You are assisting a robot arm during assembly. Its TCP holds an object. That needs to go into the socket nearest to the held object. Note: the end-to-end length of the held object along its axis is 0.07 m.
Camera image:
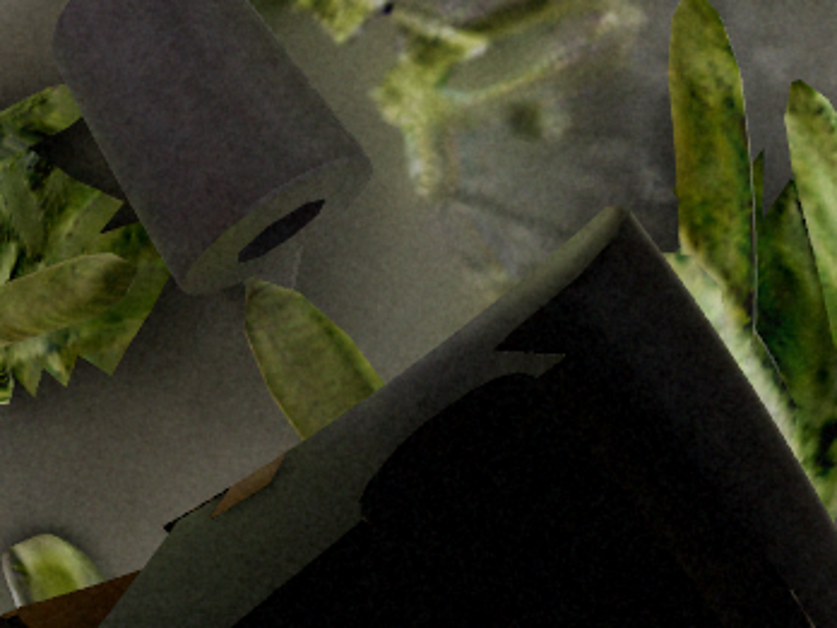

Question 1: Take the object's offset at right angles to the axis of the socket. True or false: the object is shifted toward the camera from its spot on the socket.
False
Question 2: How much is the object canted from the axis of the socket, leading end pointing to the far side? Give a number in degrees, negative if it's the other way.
-1.1
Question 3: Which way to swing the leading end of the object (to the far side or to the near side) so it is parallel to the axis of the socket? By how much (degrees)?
far side, 1.1°
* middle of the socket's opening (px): (281, 231)
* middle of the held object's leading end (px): (251, 283)
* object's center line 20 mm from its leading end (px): (334, 401)
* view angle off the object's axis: 79.1°
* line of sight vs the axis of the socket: 75.7°
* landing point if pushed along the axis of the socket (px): (240, 267)
